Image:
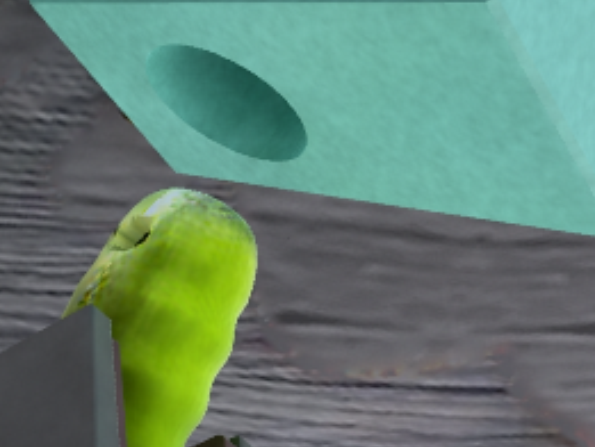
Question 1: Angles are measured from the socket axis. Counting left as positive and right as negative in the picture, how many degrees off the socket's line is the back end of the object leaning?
-5°

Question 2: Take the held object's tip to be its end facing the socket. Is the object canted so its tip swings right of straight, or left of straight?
Left

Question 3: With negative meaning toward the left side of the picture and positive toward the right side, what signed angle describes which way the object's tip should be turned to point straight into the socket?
+5°

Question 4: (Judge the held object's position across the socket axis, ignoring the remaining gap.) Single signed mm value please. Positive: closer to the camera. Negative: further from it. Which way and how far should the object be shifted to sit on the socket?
2.9

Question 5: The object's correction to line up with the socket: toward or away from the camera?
Toward

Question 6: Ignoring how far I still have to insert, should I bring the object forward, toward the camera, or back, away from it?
I should bring it forward.

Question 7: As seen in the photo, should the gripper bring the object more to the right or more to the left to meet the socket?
It should bring it more to the left.

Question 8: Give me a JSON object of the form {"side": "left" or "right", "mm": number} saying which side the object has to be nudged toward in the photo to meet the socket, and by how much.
{"side": "left", "mm": 5.3}

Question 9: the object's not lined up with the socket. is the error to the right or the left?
to the right
